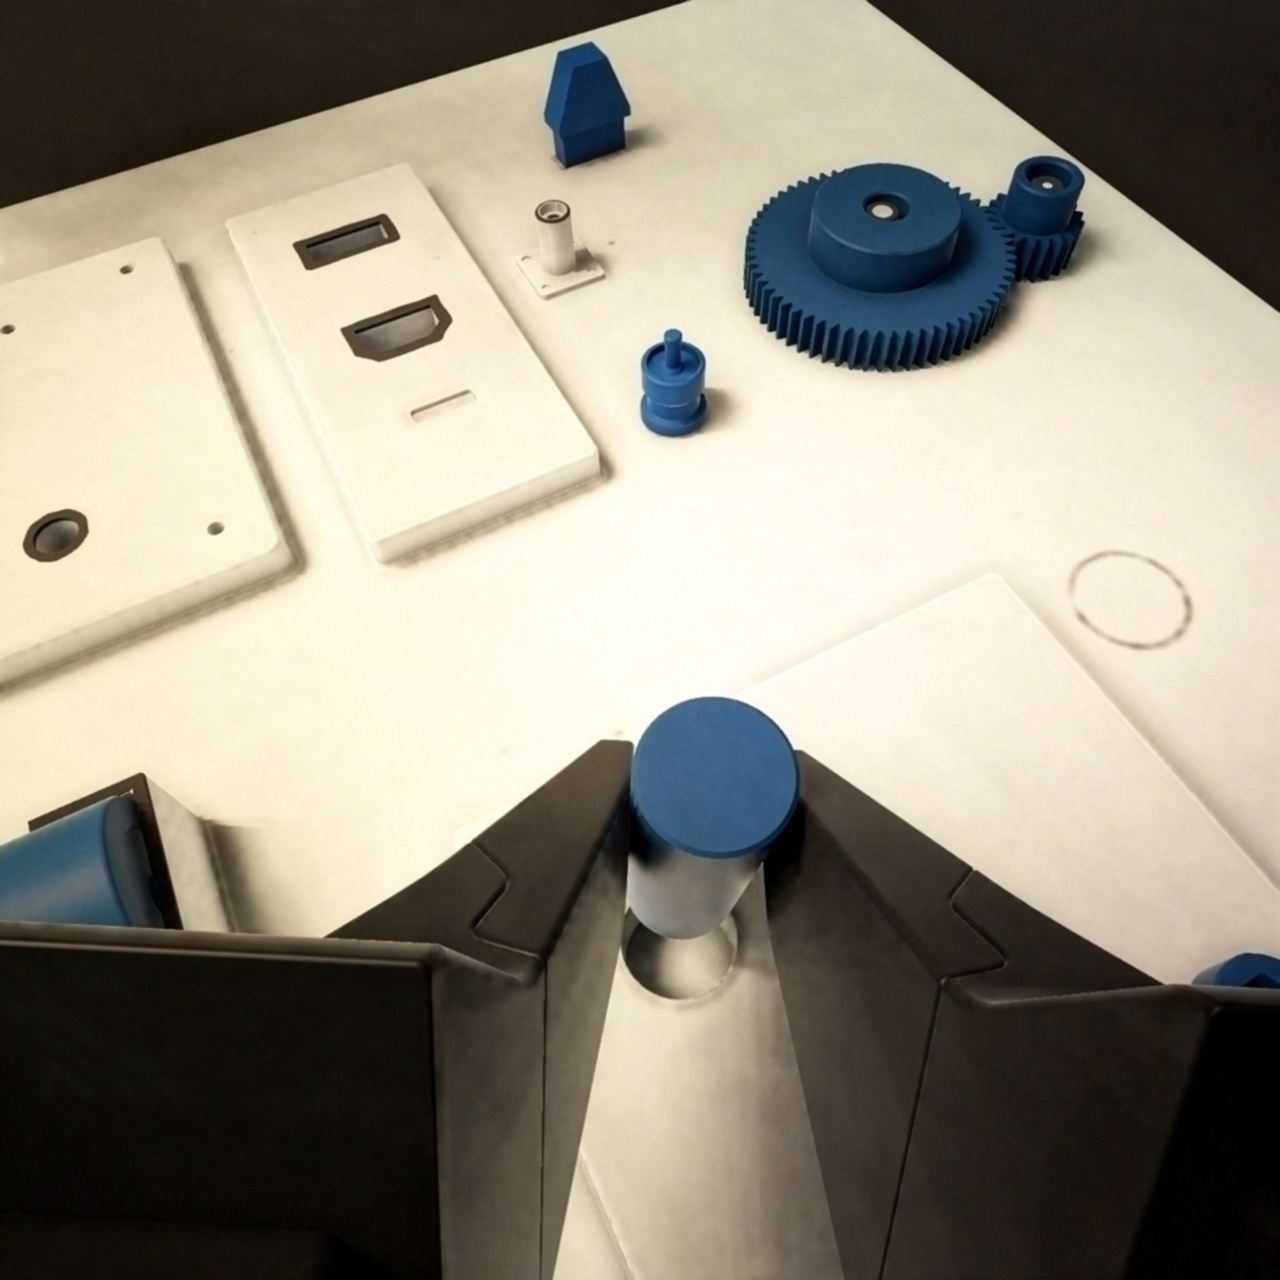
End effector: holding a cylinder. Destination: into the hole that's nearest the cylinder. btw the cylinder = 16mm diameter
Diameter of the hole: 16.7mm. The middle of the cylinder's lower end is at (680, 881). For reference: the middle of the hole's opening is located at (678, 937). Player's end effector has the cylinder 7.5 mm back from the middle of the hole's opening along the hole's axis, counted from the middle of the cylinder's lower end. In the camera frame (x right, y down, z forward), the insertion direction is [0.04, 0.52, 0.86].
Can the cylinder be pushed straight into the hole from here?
Not yet. Swing the cylinder's top 4 degrees left and 5 degrees toward the top of the picture, pivoting on its lower end. Shift the cylinder 6.1 mm toward the bottom of the picture. Then slide it straight in.
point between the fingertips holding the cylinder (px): (684, 786)
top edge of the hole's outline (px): (677, 880)
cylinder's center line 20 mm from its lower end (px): (692, 847)
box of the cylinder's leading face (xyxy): [624, 825, 736, 939]
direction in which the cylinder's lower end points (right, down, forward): [-0.03, 0.44, 0.90]
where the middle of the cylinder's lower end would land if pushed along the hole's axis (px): (680, 896)
